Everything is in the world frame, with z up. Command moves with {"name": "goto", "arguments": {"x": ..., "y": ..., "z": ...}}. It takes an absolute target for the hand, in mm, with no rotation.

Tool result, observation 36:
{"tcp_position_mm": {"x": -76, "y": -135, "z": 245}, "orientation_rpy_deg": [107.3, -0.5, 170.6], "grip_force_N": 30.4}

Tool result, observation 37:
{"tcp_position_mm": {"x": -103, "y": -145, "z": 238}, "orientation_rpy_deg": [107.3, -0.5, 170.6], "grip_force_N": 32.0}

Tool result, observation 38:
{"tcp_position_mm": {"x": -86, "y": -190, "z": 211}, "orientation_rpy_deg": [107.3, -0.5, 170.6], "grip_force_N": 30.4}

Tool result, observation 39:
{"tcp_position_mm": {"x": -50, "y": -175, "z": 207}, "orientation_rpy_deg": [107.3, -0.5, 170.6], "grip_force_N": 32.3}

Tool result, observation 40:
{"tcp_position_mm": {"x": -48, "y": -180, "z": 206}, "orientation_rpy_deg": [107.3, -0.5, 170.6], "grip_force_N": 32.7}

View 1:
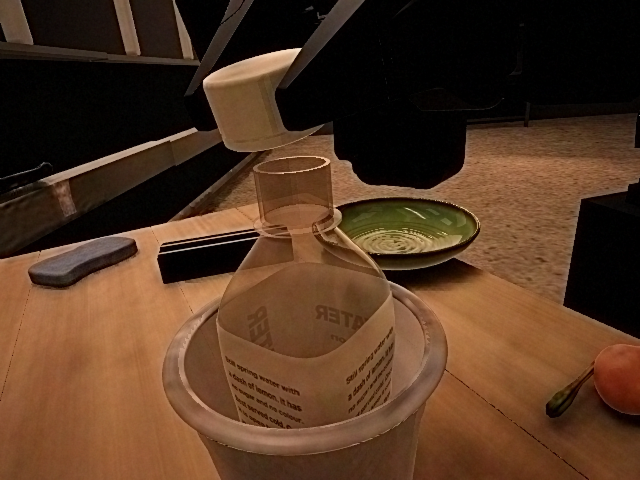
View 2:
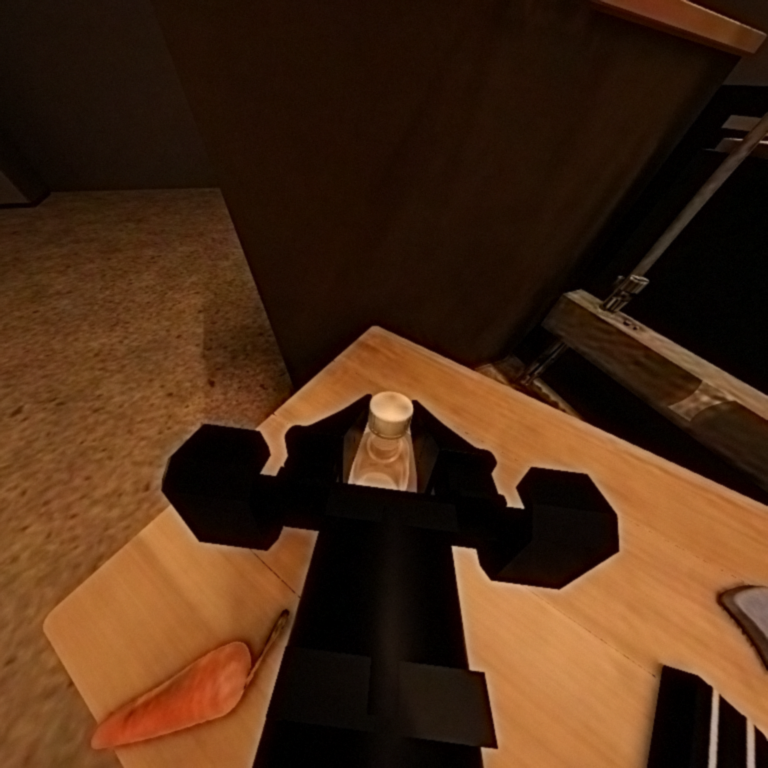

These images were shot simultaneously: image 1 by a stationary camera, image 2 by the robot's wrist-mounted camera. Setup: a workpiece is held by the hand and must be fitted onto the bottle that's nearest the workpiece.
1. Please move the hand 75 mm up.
{"name": "goto", "arguments": {"x": -48, "y": -180, "z": 281}}

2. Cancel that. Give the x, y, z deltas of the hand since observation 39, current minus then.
{"x": 2, "y": -5, "z": -1}
